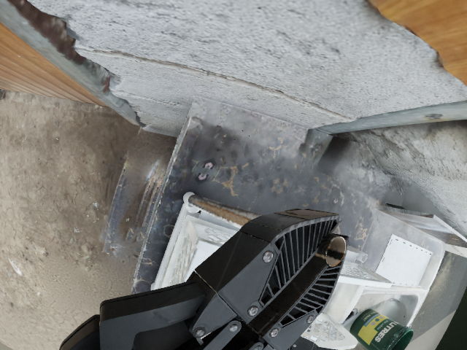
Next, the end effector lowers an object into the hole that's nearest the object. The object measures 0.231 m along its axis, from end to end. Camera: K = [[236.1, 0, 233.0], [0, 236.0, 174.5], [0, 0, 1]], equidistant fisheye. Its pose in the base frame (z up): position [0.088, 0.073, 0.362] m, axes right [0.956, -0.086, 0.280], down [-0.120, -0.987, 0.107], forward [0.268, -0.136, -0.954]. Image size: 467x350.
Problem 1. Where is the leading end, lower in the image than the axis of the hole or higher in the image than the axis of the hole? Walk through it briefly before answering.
Leading end at (193, 200), hole at (193, 206)
Gap along the axis ≈ 3.4 mm
Pushed straight in, it lands at (193, 199)
Its miss has a component of 6.2 px toward the top of the picture
Scale that way ≈ 0.72 px/mm
Offset = 6.2 / 0.72 = 8.6 mm
Answer: Higher
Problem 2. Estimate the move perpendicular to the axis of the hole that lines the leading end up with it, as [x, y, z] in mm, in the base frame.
[-0.9, -8.6, 0.0]
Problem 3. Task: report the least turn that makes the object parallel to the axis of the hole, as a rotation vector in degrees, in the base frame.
[4, -10, 0]
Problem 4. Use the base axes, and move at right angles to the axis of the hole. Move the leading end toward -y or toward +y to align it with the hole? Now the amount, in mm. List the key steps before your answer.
Move to the right ≈ -0.2 mm, along [1.00, -0.09, 0.00]
Move toward the bottom of the picture ≈ 8.6 mm, along [-0.09, -1.00, 0.00]
y: -0.2 × -0.09 + 8.6 × -1.0 = -8.6 mm
Answer: 8.6 mm -y
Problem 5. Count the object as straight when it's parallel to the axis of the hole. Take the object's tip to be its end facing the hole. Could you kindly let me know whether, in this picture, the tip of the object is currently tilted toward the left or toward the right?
The tip is tilted toward the left.
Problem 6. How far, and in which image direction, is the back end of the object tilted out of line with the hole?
10° to the right
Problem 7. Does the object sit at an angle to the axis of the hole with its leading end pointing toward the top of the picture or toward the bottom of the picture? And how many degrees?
5° down
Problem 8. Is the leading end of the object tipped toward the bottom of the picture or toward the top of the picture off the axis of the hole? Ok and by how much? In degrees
5° down
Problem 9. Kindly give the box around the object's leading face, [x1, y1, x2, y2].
[188, 194, 199, 206]
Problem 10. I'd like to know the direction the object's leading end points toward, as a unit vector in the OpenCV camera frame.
[-0.44, -0.01, 0.90]
